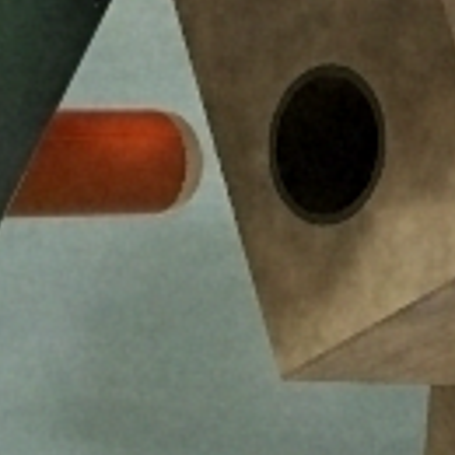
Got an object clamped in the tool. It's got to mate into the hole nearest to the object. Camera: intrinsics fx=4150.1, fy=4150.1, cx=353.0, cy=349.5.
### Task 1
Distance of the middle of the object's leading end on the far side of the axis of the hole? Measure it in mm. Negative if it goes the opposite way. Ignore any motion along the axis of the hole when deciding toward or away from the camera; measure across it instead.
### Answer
+0.3
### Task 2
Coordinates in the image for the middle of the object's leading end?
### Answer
(174, 161)
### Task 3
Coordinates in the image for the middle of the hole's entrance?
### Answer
(326, 144)
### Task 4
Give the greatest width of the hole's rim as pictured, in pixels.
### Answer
140
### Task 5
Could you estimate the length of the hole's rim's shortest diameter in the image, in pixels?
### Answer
101
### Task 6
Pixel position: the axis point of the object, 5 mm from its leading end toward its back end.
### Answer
(127, 162)
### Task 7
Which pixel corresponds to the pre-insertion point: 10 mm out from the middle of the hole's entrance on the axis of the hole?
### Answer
(240, 137)
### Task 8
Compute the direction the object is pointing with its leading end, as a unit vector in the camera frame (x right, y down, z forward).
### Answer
[0.70, -0.04, 0.71]
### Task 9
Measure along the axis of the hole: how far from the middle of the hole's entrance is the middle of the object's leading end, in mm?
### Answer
16.7 mm
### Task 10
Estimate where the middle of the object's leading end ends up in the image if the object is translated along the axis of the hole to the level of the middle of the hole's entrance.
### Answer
(321, 173)
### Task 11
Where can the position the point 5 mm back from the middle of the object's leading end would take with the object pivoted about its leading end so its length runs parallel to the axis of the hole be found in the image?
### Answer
(128, 158)
